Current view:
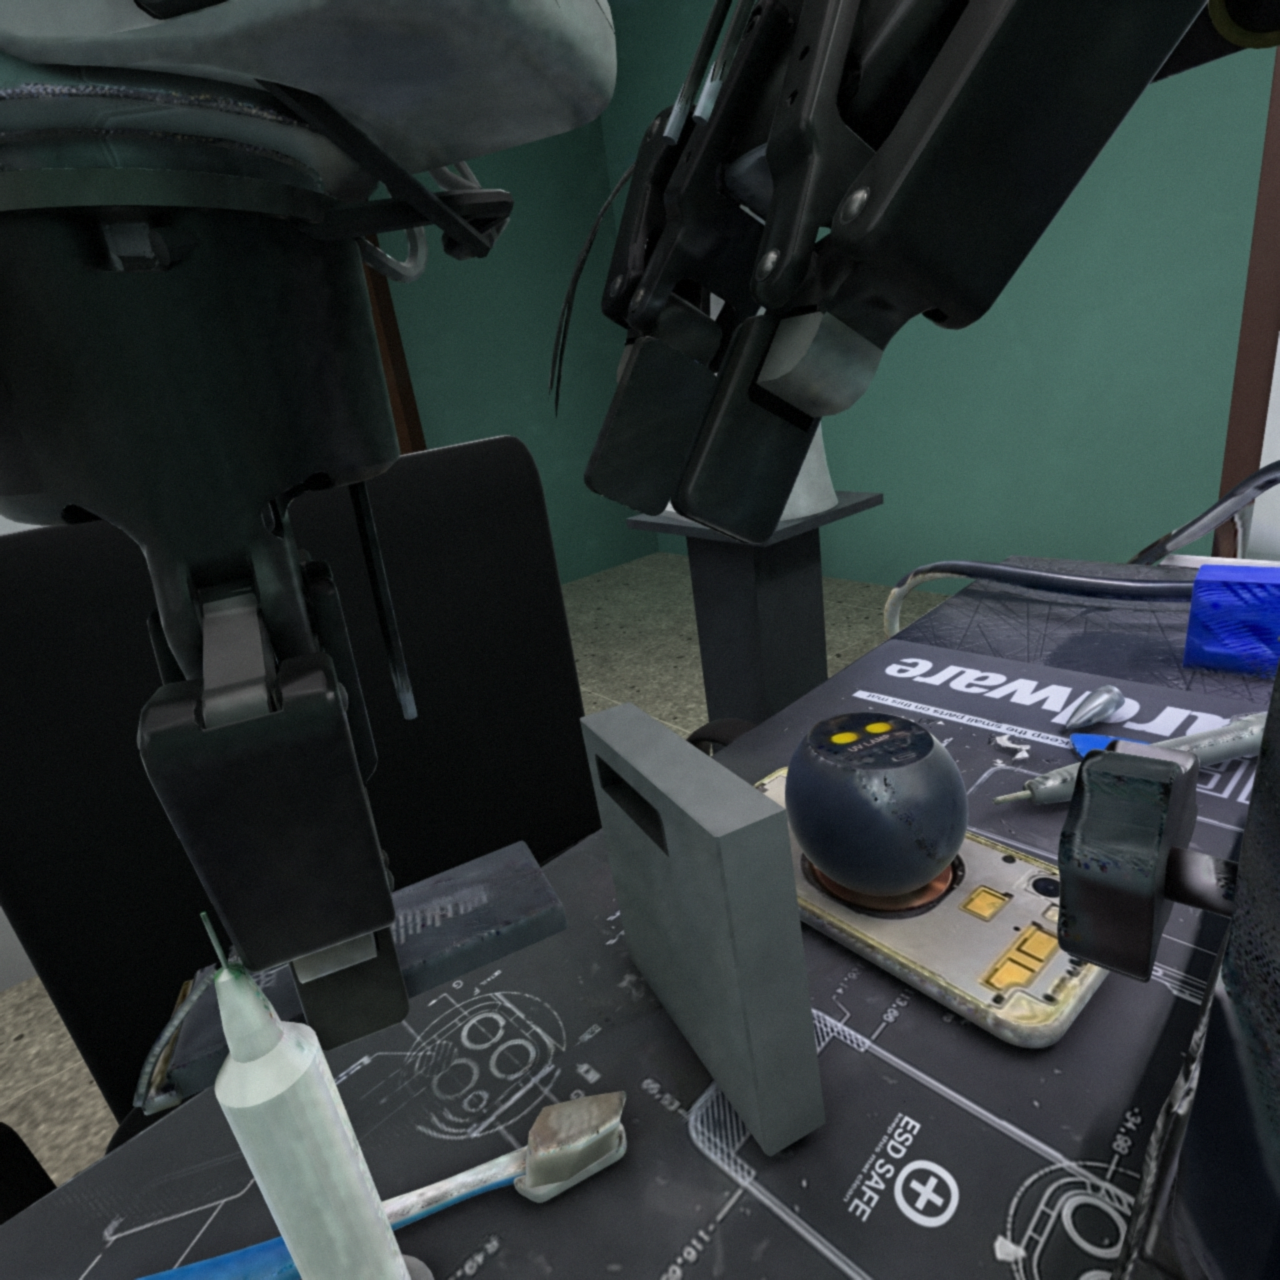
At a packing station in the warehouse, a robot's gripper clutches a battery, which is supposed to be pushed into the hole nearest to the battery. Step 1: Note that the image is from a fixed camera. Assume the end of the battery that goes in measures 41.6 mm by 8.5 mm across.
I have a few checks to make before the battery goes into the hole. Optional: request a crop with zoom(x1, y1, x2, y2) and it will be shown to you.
zoom(80, 520, 840, 1280)
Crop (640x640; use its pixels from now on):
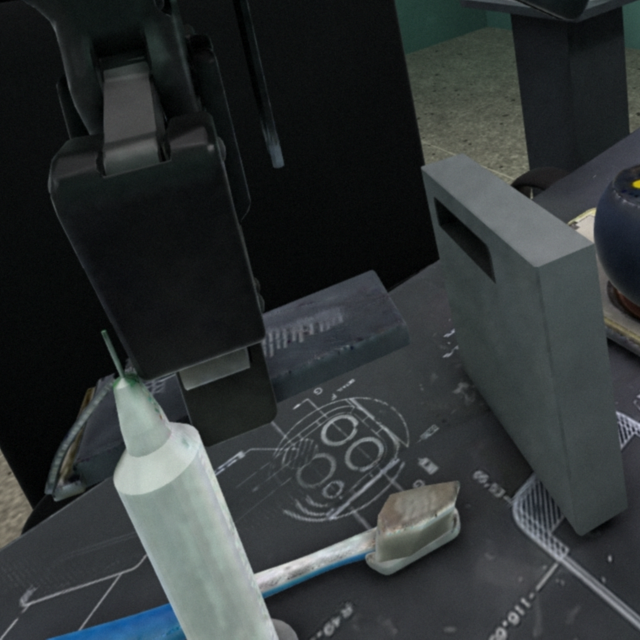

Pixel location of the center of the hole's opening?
(461, 235)

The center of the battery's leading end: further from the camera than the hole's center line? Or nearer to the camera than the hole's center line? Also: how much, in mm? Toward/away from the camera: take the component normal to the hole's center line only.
Further, 14.6 mm

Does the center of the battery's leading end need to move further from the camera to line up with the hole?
No

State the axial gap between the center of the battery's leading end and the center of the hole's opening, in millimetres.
26.9 mm

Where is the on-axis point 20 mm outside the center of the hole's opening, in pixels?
(406, 255)

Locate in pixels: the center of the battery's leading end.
(392, 302)

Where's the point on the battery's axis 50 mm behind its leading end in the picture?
(242, 363)

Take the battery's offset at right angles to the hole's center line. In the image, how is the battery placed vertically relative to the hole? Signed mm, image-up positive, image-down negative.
-12.4 mm

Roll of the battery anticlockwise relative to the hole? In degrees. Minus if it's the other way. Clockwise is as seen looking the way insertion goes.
2

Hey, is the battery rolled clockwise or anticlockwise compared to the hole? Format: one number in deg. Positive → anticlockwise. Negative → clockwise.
2

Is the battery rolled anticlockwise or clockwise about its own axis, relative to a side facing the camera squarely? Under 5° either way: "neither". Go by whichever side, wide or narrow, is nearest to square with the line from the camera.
Clockwise

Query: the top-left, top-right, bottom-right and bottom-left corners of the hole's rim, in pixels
(434, 196), (487, 246), (493, 280), (440, 225)

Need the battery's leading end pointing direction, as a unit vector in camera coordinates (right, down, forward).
[0.90, -0.28, 0.35]

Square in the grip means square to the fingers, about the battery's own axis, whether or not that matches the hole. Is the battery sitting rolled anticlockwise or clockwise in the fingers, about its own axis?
Anticlockwise
